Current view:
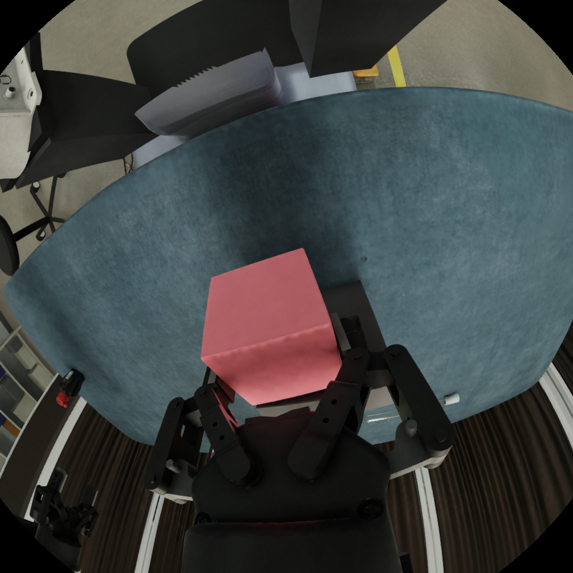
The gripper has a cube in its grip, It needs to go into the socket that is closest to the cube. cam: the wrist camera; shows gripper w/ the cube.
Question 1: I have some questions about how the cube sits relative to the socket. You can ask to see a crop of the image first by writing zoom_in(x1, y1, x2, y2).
zoom_in(160, 250, 410, 500)
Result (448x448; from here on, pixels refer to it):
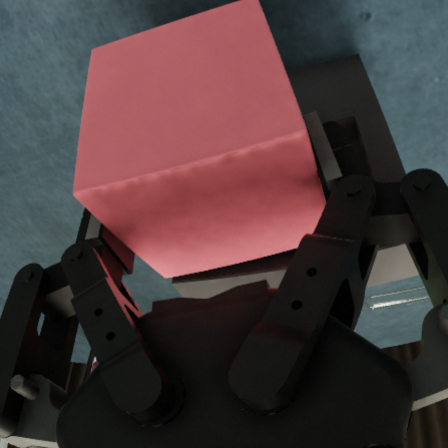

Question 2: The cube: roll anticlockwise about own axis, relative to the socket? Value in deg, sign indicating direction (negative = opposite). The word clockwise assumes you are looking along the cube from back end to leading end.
6

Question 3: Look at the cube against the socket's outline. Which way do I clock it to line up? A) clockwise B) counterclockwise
A

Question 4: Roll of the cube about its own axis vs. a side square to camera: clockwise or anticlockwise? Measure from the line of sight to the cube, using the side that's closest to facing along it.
Clockwise

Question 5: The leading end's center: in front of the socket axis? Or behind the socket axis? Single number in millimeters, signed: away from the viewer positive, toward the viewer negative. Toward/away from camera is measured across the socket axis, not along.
-3.5

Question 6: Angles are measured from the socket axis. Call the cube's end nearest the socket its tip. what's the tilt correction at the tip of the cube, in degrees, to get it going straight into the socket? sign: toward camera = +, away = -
+11°

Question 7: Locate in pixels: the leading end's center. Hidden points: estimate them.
[234, 191]

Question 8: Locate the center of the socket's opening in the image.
[293, 178]

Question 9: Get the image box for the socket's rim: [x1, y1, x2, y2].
[215, 114, 385, 253]

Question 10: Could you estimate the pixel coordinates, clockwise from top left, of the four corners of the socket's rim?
[223, 144], [354, 114], [385, 221], [215, 253]

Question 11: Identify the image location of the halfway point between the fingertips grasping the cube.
[214, 159]

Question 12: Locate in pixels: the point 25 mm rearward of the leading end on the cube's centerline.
[218, 161]

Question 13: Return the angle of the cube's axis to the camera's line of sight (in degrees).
34°

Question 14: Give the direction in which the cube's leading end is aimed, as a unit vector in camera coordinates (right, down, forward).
[0.28, 0.71, 0.65]

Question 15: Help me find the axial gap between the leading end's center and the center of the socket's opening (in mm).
9.4 mm

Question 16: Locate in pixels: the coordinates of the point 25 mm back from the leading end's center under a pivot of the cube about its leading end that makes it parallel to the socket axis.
[216, 152]

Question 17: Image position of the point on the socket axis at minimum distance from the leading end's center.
[289, 165]

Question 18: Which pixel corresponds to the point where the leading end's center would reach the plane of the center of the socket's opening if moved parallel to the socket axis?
[240, 204]

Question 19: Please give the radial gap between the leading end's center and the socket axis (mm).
26.9 mm
